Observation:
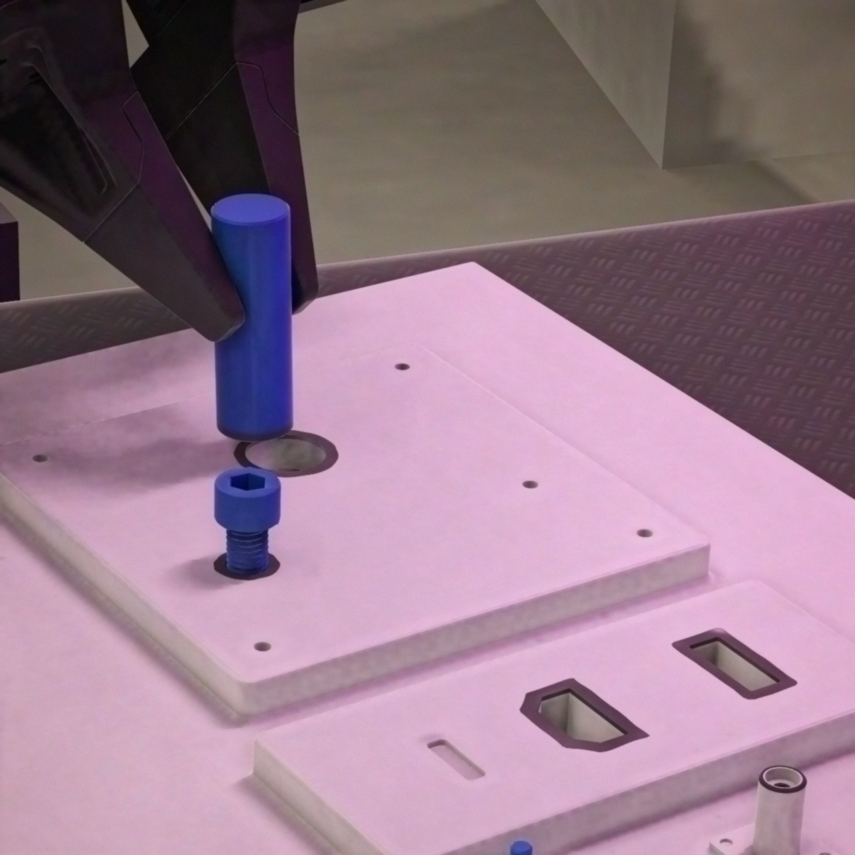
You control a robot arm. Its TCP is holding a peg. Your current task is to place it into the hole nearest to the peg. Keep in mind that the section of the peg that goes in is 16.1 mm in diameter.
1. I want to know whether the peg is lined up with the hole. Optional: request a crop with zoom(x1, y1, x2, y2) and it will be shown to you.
zoom(40, 170, 490, 620)
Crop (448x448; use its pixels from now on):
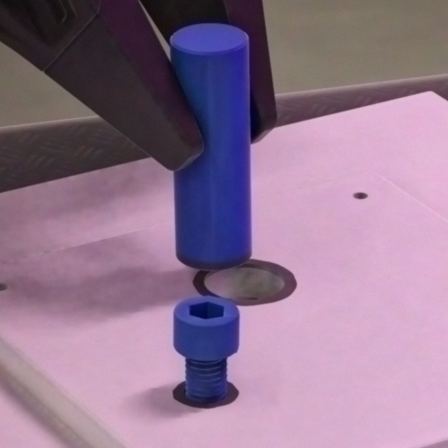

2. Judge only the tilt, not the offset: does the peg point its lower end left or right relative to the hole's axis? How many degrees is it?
right, 2°

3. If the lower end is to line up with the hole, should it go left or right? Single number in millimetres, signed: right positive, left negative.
6.5

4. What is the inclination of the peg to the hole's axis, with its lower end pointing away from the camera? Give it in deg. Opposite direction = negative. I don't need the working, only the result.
0

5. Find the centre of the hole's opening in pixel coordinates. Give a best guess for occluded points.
[244, 281]

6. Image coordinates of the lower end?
[214, 254]

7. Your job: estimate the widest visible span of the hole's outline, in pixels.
81 px

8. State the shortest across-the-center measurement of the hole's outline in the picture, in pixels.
37 px

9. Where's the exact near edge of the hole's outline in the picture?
[244, 300]

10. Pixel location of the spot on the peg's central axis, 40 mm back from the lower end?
[210, 80]

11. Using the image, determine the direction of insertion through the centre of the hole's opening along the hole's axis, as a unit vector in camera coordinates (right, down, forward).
[-0.03, 0.89, 0.45]

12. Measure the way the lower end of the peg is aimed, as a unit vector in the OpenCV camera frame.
[-0.01, 0.89, 0.45]

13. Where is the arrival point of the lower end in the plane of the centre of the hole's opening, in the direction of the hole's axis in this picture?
[213, 281]
